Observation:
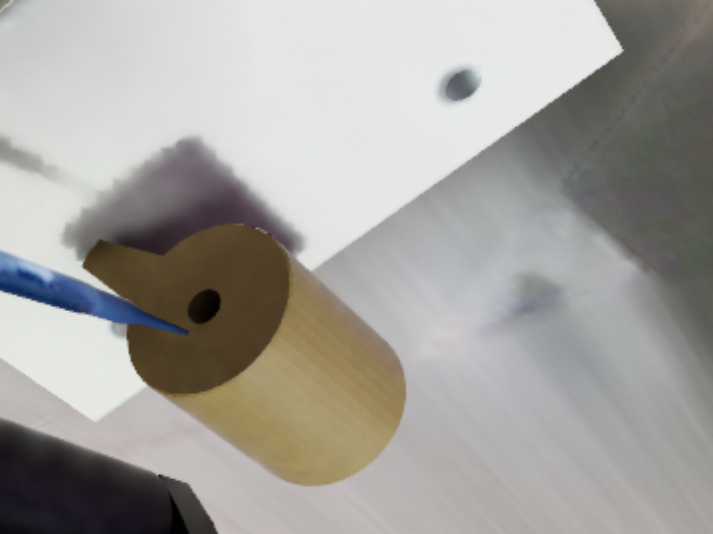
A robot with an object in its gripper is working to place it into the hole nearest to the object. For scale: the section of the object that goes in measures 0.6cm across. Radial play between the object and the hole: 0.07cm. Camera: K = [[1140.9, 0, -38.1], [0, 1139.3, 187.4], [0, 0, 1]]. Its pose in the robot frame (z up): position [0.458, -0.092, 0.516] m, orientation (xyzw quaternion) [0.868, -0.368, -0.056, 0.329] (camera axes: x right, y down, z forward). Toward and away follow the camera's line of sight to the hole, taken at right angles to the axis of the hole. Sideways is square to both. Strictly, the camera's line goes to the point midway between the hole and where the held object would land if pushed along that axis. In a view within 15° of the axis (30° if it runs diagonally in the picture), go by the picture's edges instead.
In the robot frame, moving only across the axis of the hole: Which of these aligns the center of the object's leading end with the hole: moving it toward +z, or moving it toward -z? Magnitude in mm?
5.1 mm -z
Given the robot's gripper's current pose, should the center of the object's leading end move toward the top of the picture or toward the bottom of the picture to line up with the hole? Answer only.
Up
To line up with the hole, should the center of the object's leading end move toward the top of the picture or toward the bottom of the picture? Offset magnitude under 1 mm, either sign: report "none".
Up
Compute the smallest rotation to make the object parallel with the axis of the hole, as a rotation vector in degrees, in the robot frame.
[-6, 0, -13]
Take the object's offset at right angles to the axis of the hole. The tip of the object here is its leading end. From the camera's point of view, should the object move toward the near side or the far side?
Toward the far side.
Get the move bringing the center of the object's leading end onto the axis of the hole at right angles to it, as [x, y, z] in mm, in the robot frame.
[4.5, 0.0, -5.1]
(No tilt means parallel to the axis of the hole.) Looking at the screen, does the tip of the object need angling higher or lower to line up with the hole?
Lower
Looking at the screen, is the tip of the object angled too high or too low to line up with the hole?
Too high
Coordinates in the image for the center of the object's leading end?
(187, 332)
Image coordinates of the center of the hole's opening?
(204, 306)
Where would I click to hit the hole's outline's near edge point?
(215, 315)
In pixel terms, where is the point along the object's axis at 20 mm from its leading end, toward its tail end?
(110, 307)
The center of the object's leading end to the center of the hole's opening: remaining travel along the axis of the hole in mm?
2.3 mm
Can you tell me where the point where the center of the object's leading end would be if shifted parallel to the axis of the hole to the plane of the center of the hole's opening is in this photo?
(193, 338)
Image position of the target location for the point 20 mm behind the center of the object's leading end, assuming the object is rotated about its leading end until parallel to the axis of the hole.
(124, 283)
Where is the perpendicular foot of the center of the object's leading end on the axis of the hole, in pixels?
(197, 301)
